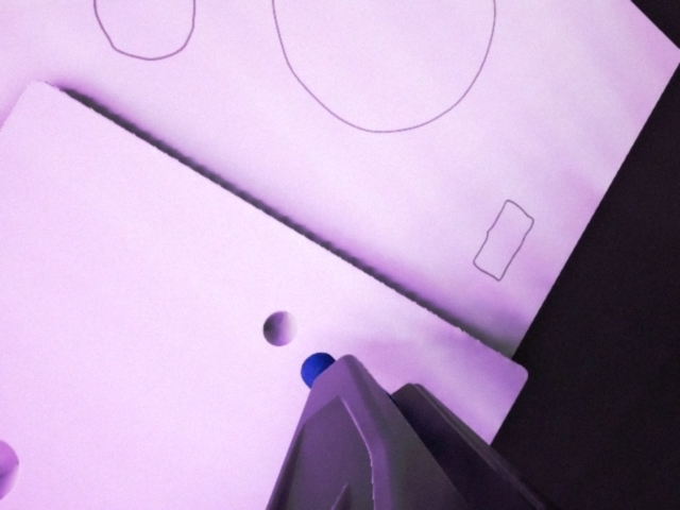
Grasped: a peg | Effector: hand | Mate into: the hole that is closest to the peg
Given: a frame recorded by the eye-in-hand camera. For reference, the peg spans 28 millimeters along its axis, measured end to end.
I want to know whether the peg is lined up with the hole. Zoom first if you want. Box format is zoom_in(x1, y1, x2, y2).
zoom_in(250, 290, 370, 410)
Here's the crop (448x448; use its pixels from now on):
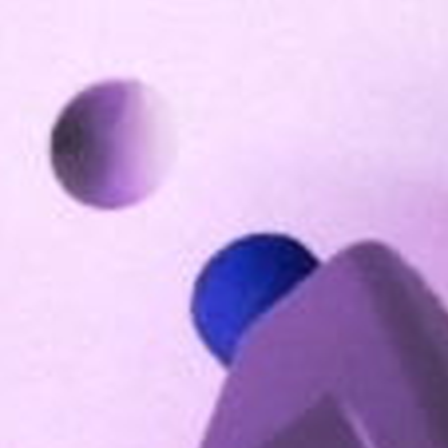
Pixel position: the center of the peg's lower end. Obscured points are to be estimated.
[254, 295]
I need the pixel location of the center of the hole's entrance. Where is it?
[117, 144]
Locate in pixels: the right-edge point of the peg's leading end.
[321, 287]
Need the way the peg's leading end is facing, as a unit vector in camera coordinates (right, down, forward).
[-0.34, -0.17, 0.93]
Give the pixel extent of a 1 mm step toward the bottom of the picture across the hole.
14.5
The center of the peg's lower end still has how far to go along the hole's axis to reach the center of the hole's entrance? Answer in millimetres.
26.3 mm
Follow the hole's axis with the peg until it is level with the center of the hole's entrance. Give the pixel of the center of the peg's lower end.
[131, 167]
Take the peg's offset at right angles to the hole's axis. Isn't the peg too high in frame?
No
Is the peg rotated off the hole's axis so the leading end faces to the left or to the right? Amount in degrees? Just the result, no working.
right, 0.3°
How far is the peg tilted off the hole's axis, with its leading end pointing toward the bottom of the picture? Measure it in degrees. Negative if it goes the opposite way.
-0.2
